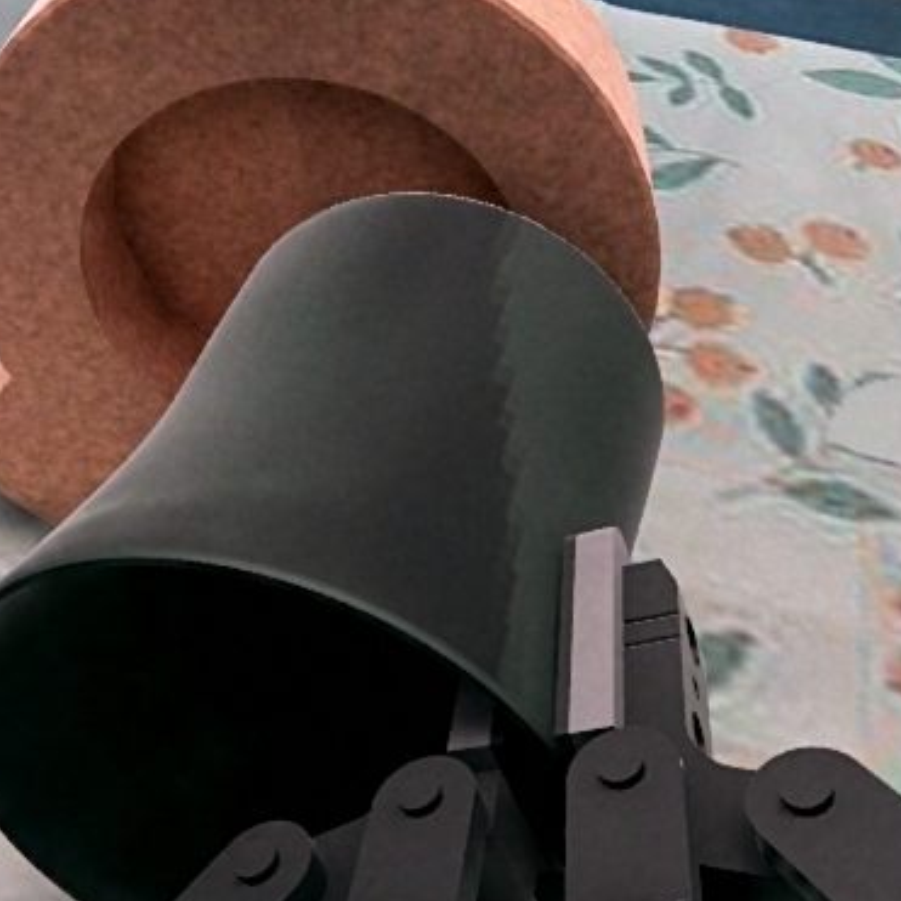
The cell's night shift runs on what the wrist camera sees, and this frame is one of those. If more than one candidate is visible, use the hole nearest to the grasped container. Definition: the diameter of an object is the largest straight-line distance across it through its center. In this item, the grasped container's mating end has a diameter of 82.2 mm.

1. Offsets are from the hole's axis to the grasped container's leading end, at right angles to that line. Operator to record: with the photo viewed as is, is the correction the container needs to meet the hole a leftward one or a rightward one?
Leftward
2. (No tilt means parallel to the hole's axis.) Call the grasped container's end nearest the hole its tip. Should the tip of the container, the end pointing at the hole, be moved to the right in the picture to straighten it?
No
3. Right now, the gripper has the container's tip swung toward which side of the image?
Right
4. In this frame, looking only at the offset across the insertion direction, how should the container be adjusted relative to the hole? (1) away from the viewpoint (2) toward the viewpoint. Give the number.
2
